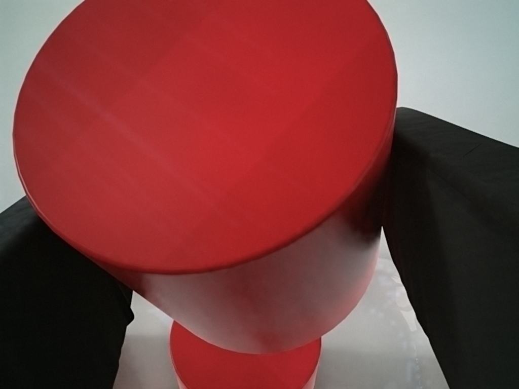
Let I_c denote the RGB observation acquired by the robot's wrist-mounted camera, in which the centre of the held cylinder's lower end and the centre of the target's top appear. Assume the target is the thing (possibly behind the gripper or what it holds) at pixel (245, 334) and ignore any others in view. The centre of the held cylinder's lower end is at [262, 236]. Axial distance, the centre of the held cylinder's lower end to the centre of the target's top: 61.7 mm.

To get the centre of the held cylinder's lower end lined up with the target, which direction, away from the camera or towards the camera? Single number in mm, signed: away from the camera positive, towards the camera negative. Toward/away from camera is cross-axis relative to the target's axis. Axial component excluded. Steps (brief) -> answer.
Leading end at [262, 236], target at [245, 334]
Gap along the axis ≈ 61.7 mm
Pushed straight on, it lands at [261, 366]
Its miss has a component of 33.0 px towards the camera
Scale that way ≈ 3.26 px/mm
Offset = 33.0 / 3.26 = 10.1 mm
=> 10.1

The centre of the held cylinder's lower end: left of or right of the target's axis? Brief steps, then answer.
Leading end at [262, 236], target at [245, 334]
Gap along the axis ≈ 61.7 mm
Pushed straight on, it lands at [261, 366]
Its miss has a component of 14.9 px right
Scale that way ≈ 3.45 px/mm
Offset = 14.9 / 3.45 = 4.3 mm
=> right

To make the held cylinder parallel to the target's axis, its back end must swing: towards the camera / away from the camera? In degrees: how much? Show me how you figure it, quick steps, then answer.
Leading end at [262, 236]
30 mm back along its center line: [230, 162]
If it were straight, that would be at [262, 119]
The difference has a component of 35.7 px towards the camera
At about 4.56 px/mm, that's 35.7 / 4.56 = 7.8 mm
Its back end leans asin(7.8 / 30) = 15° that way, so its leading end points away from the camera
=> away, 15°
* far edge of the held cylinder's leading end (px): [254, 139]
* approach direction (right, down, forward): [0.00, 0.66, 0.75]
